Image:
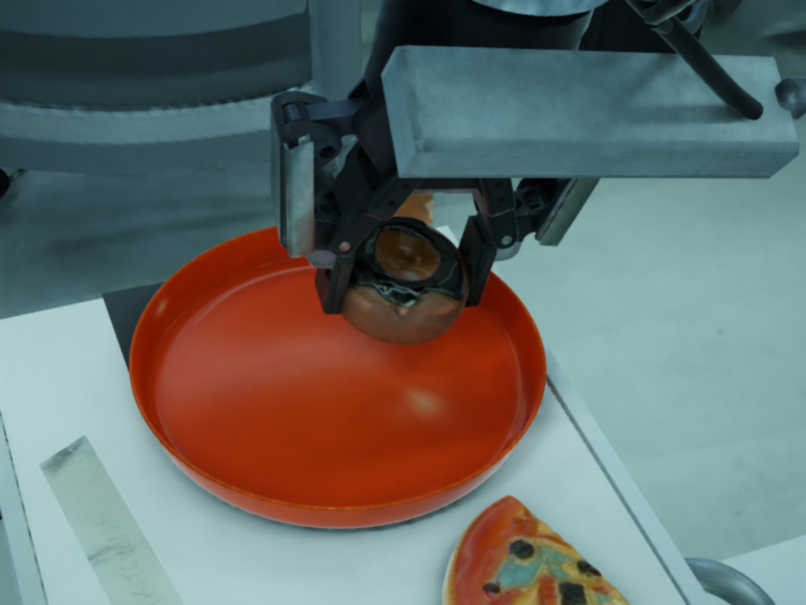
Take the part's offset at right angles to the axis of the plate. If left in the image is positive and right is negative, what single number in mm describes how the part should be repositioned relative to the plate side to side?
+22.7 mm
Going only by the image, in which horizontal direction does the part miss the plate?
Rightward
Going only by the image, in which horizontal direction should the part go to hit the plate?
Leftward
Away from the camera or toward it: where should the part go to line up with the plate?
Toward it
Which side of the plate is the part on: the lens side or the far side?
the far side
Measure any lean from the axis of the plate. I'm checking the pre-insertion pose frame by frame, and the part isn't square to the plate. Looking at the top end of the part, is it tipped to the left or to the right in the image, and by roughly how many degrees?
To the right, about 10°
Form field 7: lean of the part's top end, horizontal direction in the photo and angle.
Right, 10°
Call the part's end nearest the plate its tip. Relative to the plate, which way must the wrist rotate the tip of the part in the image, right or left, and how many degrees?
Right, 10 degrees
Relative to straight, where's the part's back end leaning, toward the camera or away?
It's leaning toward the camera.
